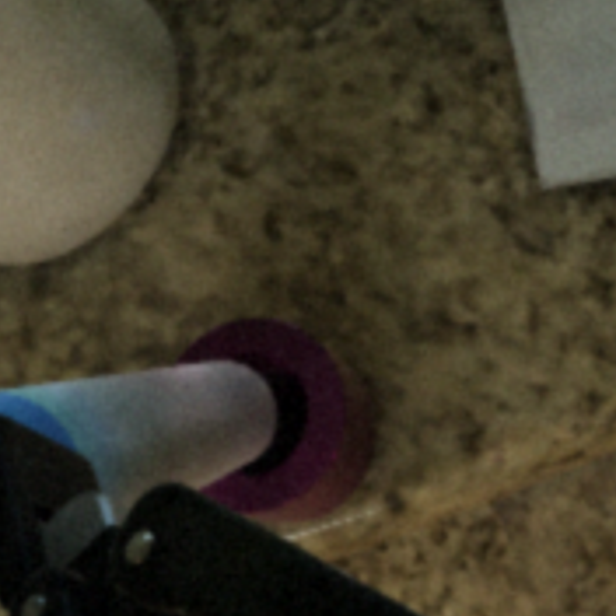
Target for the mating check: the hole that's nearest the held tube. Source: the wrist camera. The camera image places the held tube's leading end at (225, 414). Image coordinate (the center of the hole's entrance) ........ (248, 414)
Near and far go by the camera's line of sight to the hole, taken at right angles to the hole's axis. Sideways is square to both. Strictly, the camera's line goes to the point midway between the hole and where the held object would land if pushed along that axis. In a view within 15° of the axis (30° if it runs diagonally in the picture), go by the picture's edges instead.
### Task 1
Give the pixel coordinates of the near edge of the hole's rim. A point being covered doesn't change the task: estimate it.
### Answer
(302, 438)

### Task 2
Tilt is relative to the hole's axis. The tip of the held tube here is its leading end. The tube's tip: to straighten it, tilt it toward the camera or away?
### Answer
Toward, by 12°.

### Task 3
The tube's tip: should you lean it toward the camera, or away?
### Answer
toward

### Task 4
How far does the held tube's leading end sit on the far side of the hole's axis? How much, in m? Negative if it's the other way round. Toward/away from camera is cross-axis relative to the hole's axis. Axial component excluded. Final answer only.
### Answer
0.0052

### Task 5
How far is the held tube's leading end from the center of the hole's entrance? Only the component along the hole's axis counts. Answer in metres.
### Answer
Unclear from this far: about 0.0000 to 0.0180 m. A closer look would help.

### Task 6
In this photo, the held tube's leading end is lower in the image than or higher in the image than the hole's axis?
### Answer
Lower

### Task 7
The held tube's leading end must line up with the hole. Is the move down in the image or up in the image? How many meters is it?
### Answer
Up, 0.0032 m

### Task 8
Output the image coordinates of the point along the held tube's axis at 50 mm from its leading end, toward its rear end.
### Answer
(181, 430)

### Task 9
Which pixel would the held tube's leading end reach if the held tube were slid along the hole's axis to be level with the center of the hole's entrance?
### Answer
(231, 417)

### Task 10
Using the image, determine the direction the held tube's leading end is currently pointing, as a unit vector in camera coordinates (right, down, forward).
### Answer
[0.28, -0.15, 0.95]
